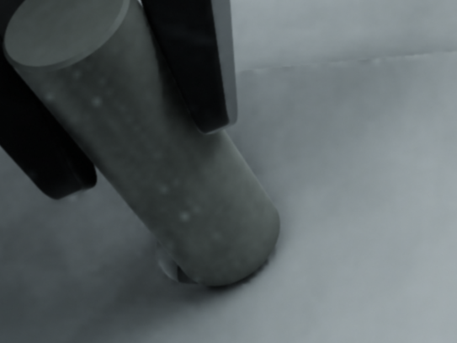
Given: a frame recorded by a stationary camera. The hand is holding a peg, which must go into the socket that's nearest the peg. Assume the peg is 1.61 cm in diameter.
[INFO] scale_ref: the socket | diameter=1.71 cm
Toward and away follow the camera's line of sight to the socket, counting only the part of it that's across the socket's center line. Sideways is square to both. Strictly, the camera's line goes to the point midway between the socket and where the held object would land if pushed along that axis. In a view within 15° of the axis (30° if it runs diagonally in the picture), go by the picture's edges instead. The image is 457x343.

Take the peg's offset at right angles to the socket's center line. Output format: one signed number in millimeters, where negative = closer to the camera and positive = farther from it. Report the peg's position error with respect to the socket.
-4.5
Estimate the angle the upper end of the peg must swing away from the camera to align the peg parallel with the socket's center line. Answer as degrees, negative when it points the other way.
1
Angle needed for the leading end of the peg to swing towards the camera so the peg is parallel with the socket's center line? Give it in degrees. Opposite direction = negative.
1
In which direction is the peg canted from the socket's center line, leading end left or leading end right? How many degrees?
Left, 1 degree
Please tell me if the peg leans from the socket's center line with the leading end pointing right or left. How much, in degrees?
Left, 1 degree
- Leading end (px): (230, 238)
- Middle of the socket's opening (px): (208, 231)
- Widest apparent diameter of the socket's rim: 118 px
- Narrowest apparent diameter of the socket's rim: 84 px
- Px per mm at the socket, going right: 6.8
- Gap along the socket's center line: 0.8 mm
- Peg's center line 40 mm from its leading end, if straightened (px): (96, 66)
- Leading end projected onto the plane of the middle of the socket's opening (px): (232, 241)
